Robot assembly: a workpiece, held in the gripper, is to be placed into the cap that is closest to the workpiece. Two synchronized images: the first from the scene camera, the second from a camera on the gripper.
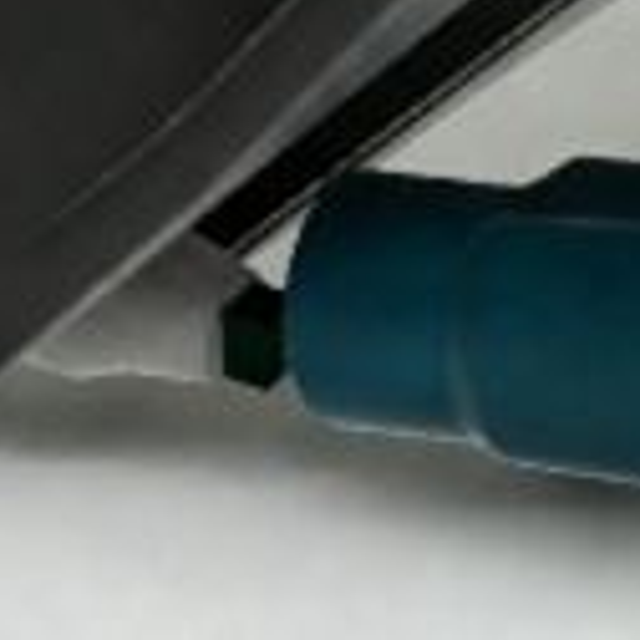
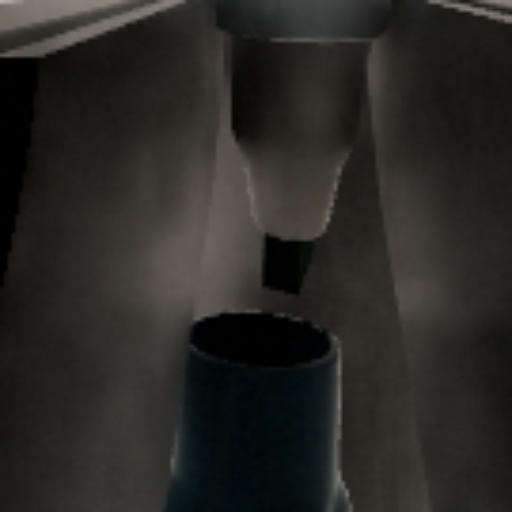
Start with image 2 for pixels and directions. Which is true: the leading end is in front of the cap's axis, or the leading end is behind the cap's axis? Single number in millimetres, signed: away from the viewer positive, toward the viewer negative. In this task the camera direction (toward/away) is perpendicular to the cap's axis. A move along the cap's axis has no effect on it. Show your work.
Image 2: leading end at (285, 283), cap at (258, 337)
Image 1: leading end at (316, 345), cap at (349, 297)
Let g be the gap along the axis, d the offset away from image 2's camera, and s the offset to the right in image 2
s ≈ 2.2 mm
In image 2 it looks 4.5 mm out along the axis: 0.94 g + 0.33 d - 0.01 s = 4.5
In image 1 it looks 2.8 mm across the axis (down is positive): 0.96 d - 0.28 s = 2.8
Solving: g = 3.6 mm, d = 3.6 mm
Final answer: 3.6
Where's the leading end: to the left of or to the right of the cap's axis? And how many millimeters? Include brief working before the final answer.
Leading end at (285, 283), cap at (258, 337)
Gap along the axis ≈ 3.6 mm
Pushed straight in, it lands at (283, 325)
Its miss has a component of 24.8 px to the right
Scale that way ≈ 11.38 px/mm
Offset = 24.8 / 11.38 = 2.2 mm
Final answer: 2.2 mm right
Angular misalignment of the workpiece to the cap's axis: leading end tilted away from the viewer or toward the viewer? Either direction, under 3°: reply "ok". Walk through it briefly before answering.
If it were straight, the workpiece would be seen about 75° from end-on
It's seen about 63° from end-on
Its back end leans 75 - 63 = 12° toward the viewer, so its leading end points away from the viewer
Final answer: away
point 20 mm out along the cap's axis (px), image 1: (42, 260)
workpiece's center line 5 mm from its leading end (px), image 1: (240, 318)
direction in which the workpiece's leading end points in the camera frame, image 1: [0.85, 0.27, -0.45]
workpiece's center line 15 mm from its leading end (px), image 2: (292, 121)
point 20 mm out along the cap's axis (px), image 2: (267, 101)
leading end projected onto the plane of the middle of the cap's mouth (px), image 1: (372, 352)
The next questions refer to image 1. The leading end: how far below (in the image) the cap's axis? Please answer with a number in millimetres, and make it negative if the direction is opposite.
2.8
